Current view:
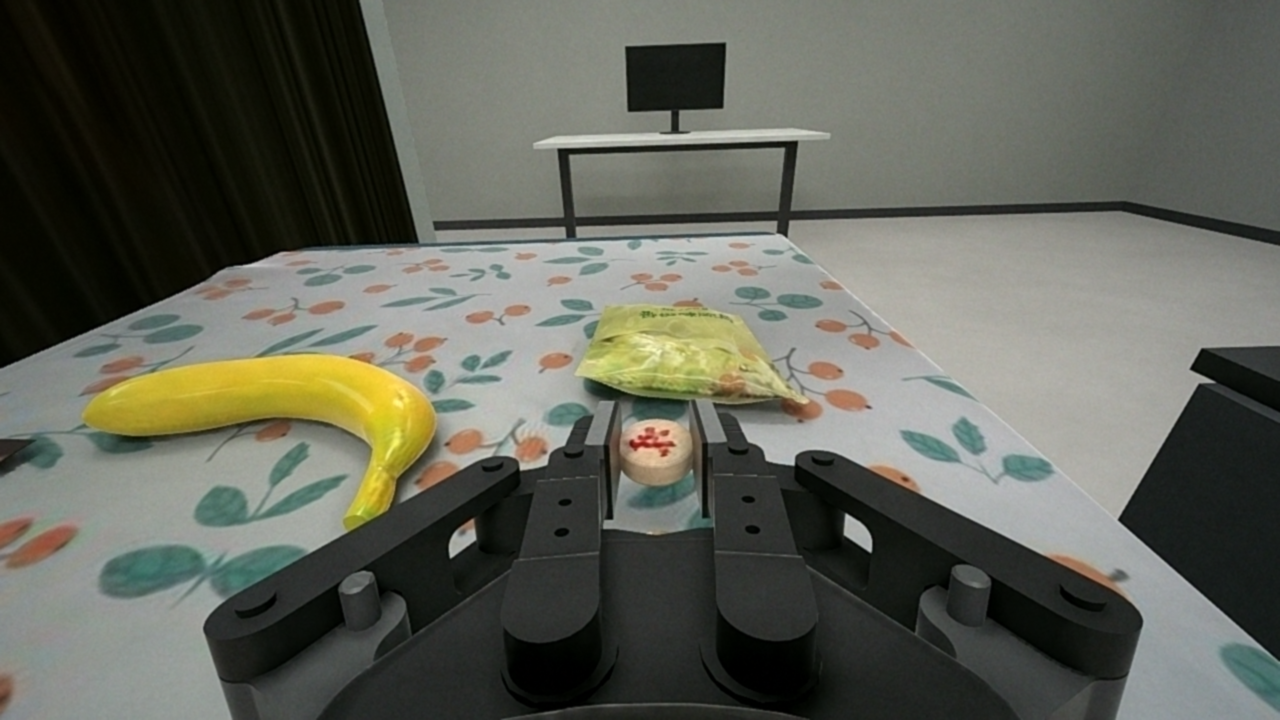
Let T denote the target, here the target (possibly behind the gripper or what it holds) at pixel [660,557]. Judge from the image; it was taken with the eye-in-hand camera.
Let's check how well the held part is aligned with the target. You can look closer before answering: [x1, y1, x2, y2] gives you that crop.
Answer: [510, 370, 790, 650]
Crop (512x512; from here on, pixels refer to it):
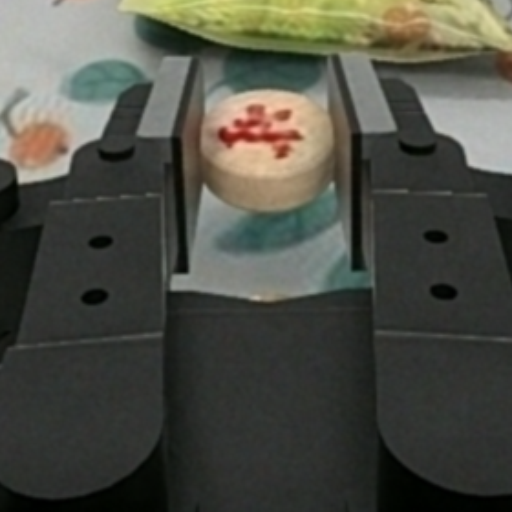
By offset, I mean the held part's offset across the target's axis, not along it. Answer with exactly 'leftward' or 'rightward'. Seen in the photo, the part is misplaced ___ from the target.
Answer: leftward
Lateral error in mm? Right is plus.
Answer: -0.8 mm
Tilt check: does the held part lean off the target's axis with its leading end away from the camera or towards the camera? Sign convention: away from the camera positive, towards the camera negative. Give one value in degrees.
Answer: -1
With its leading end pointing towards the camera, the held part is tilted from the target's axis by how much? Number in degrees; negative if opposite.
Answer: +1
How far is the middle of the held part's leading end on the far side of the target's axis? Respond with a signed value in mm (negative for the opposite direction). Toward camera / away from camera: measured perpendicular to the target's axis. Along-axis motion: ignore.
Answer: +14.6
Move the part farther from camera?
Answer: No
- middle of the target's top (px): (275, 343)
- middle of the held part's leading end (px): (267, 169)
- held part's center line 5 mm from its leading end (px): (267, 147)
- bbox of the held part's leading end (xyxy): [199, 128, 336, 216]
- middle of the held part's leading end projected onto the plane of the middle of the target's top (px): (270, 281)
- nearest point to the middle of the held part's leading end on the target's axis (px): (273, 227)
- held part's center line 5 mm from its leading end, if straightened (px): (267, 147)
